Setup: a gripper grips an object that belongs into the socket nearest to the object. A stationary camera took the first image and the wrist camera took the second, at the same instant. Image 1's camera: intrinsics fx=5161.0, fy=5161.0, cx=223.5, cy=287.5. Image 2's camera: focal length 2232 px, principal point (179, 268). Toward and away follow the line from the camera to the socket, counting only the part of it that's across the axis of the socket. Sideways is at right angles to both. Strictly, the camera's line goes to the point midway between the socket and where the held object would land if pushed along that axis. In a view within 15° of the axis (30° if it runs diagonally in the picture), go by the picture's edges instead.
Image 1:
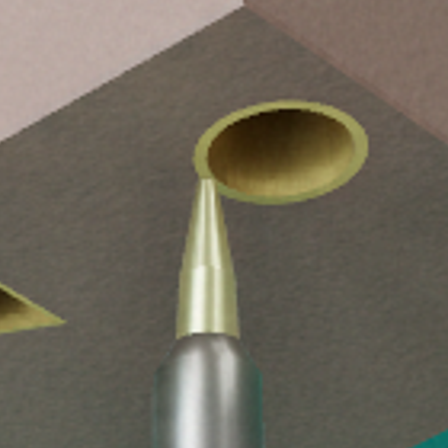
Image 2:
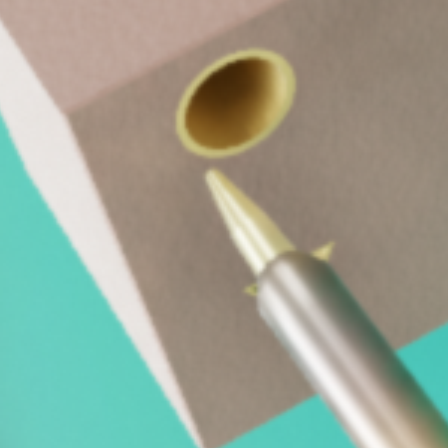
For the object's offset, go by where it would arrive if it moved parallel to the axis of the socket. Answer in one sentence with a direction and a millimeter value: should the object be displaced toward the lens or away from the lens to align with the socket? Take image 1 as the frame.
It should be displaced 2.7 mm away from the lens.

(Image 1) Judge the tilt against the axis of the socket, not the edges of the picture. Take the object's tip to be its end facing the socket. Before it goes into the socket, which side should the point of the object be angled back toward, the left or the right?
It should be angled back toward the left.

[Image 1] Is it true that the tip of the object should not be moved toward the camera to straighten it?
Yes

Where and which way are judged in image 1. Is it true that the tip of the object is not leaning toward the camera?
No

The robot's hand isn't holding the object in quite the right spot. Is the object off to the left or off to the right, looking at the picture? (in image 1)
It's off to the left.

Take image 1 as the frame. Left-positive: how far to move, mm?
-5.5 mm

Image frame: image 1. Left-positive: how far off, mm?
5.5 mm
